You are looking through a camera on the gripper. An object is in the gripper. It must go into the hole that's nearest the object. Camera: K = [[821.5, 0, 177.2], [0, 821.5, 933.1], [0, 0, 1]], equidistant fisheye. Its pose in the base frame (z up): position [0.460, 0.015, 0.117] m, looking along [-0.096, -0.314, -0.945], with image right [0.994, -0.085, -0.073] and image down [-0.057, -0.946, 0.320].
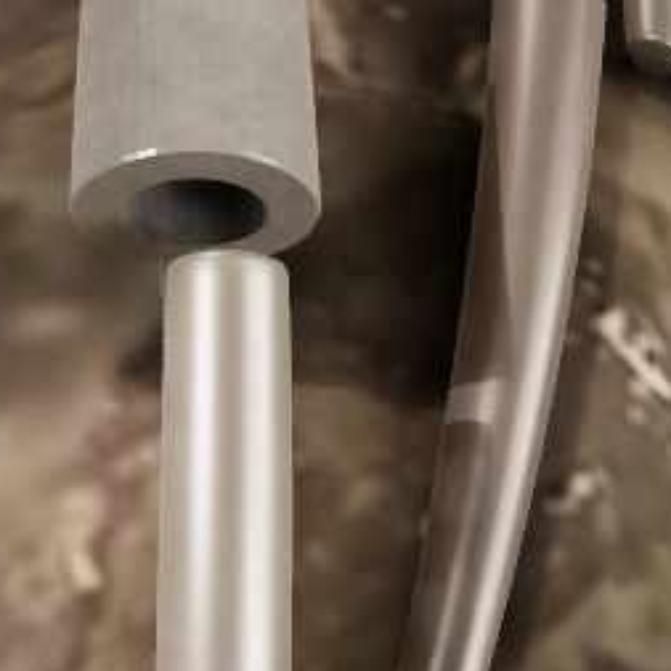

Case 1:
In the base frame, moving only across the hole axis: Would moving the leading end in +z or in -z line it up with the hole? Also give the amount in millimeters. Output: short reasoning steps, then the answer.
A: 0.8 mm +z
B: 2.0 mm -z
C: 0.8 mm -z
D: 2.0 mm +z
Move right ≈ -2.8 mm, along [1.00, -0.09, -0.03]
Move away from the camera ≈ 2.1 mm, along [-0.03, 0.00, -1.00]
z: -2.8 × -0.03 + 2.1 × -1.0 = -2.0 mm
Answer: B
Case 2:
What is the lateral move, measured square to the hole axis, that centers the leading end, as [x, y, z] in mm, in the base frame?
[-2.8, 0.2, -2.1]
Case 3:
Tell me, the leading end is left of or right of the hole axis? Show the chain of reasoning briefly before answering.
Leading end at x=227, y=263, hole at x=195, y=214
Gap along the axis ≈ 6.8 mm
Pushed straight in, it lands at x=226, y=203
Its miss has a component of 31.4 px right
Scale that way ≈ 11.31 px/mm
Offset = 31.4 / 11.31 = 2.8 mm
Answer: right
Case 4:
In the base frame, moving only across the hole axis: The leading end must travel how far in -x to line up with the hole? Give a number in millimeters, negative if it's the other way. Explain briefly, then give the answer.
Move right ≈ -2.8 mm, along [1.00, -0.09, -0.03]
Move away from the camera ≈ 2.1 mm, along [-0.03, 0.00, -1.00]
x: -2.8 × 1.0 + 2.1 × -0.03 = -2.9 mm
Answer: 2.9
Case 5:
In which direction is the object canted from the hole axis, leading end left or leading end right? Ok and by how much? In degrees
0 deg
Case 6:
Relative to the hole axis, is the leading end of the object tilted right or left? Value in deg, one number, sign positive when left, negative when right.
0
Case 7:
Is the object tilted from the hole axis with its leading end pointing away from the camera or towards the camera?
towards
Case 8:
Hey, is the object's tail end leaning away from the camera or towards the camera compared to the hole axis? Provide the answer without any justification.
away
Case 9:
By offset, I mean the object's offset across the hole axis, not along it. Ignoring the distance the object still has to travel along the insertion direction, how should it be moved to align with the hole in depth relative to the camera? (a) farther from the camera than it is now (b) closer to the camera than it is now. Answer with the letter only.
a
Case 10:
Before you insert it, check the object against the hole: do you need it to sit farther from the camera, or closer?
Farther
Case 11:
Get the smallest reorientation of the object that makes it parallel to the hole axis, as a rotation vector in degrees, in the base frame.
[-11, 1, 1]
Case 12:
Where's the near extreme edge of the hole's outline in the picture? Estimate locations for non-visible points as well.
x=193, y=178
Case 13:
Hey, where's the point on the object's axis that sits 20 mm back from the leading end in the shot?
x=226, y=474
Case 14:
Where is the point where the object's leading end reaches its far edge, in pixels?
x=226, y=278
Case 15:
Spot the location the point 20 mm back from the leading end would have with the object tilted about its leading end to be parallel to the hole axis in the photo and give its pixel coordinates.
x=229, y=468
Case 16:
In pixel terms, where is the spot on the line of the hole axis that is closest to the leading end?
x=195, y=273
